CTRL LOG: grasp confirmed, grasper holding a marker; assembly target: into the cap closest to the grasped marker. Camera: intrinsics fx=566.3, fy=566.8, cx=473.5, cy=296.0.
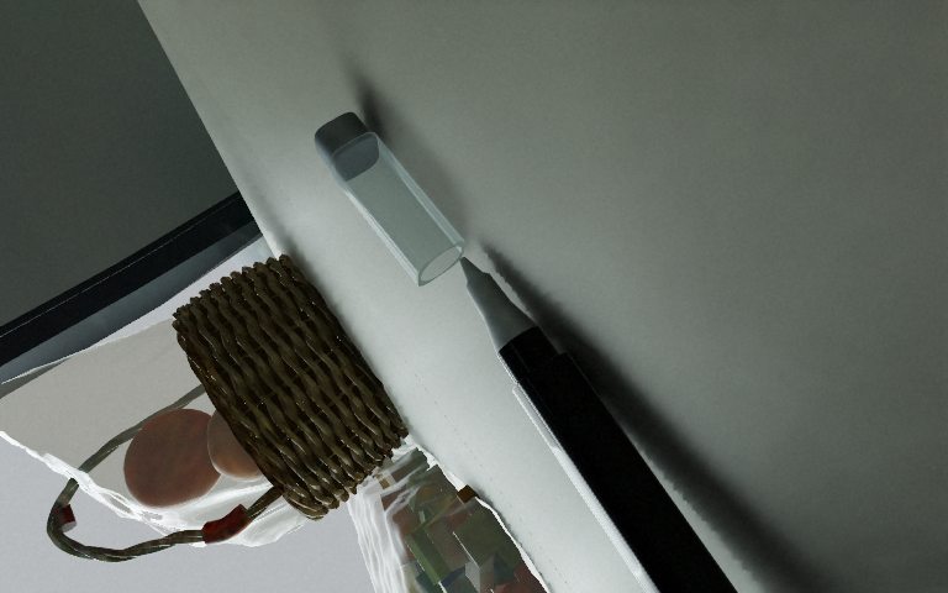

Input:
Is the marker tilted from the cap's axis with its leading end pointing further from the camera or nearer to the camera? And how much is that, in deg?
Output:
further, 2.2 degrees
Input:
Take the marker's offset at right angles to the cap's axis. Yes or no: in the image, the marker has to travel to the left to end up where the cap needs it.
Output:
Yes
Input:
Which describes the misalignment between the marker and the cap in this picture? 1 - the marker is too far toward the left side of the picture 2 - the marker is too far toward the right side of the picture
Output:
2
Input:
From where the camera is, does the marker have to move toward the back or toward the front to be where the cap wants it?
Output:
back
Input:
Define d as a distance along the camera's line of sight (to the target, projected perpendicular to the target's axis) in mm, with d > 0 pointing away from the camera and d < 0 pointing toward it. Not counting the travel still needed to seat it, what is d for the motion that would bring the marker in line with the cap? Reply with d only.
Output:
2
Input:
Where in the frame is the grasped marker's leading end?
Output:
(461, 257)
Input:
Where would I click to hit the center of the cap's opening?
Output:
(441, 263)
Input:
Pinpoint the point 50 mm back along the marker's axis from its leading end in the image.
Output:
(641, 520)
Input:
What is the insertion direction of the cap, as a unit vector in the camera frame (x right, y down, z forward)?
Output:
[-0.61, -0.75, 0.23]
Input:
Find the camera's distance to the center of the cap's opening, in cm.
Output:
10.0 cm
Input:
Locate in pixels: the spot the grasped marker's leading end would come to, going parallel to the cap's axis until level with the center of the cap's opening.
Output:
(454, 249)
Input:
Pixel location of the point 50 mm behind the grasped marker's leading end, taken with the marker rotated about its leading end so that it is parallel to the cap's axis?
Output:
(662, 501)
